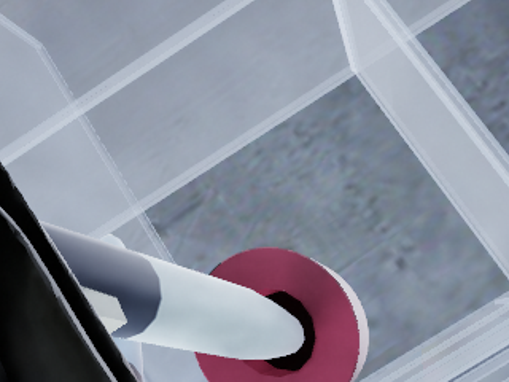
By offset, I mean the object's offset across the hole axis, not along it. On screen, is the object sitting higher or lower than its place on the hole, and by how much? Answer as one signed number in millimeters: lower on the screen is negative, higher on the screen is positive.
-0.8 mm
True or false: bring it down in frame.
False
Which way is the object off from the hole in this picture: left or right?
right
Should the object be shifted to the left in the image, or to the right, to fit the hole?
It should be shifted to the left.
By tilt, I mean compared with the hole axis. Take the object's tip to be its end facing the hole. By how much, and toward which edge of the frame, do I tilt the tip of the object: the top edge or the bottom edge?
5.0° toward the top edge
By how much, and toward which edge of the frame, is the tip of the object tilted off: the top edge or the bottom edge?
5.0° toward the bottom edge
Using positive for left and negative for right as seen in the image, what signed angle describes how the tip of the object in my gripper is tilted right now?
-11.1°
